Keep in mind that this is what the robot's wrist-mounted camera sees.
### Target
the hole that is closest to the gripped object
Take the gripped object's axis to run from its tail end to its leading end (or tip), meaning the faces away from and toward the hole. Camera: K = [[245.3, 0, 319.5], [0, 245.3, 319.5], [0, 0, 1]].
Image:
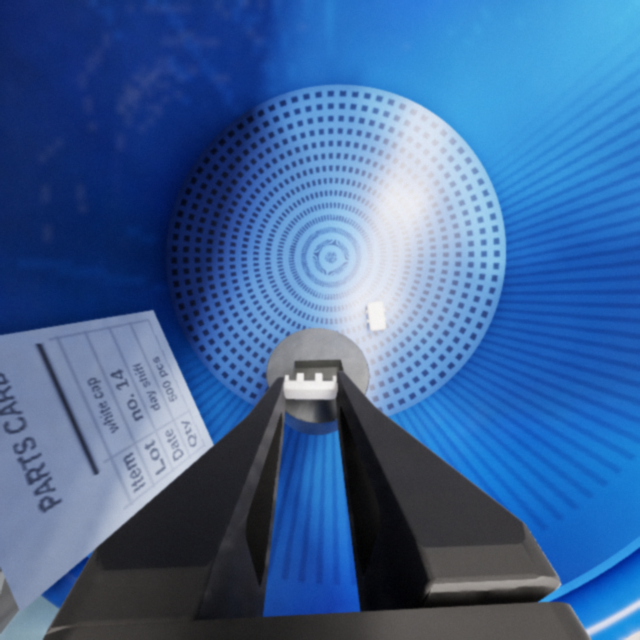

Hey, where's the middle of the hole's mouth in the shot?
[318, 368]
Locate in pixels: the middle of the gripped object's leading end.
[310, 393]
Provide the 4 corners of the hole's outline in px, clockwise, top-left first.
[292, 360], [342, 359], [344, 377], [292, 378]
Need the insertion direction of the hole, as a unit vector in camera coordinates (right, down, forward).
[-0.05, 0.62, 0.79]
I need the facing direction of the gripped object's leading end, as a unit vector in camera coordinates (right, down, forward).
[-0.03, 0.60, 0.80]
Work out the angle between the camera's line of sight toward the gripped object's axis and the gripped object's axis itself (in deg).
20 deg
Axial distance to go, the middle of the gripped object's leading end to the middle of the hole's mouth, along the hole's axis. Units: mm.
10.1 mm
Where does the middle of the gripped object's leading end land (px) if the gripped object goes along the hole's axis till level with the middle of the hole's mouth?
[310, 400]
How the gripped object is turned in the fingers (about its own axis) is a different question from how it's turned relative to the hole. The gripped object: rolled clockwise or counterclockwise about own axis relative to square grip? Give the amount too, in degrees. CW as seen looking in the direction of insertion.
clockwise, 1 deg
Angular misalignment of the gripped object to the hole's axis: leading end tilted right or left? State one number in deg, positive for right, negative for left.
1
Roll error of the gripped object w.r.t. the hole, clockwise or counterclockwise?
clockwise
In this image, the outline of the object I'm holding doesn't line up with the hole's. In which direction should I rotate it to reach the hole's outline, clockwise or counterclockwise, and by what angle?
Counterclockwise, 3°.
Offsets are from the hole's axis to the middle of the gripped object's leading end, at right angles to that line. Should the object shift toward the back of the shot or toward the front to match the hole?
Toward the back
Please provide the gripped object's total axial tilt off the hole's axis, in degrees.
1 deg
